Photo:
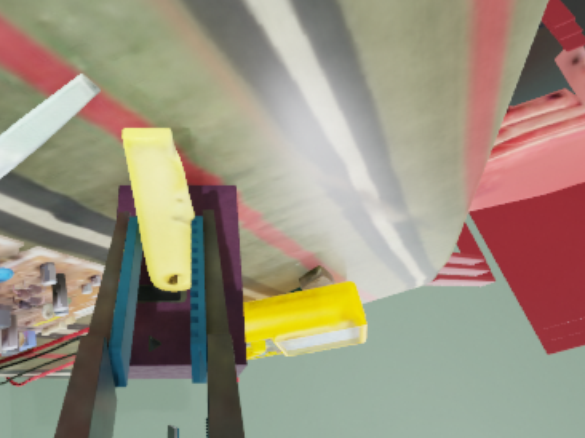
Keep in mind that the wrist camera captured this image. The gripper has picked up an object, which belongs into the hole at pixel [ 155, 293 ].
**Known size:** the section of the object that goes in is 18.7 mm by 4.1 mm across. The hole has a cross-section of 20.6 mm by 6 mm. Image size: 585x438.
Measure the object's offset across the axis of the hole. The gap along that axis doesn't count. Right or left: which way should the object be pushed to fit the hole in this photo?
It should be pushed to the left.
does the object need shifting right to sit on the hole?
no
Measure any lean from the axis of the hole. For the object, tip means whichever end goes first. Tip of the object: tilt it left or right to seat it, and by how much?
Left by 4.3°
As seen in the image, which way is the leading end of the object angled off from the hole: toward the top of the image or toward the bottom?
bottom
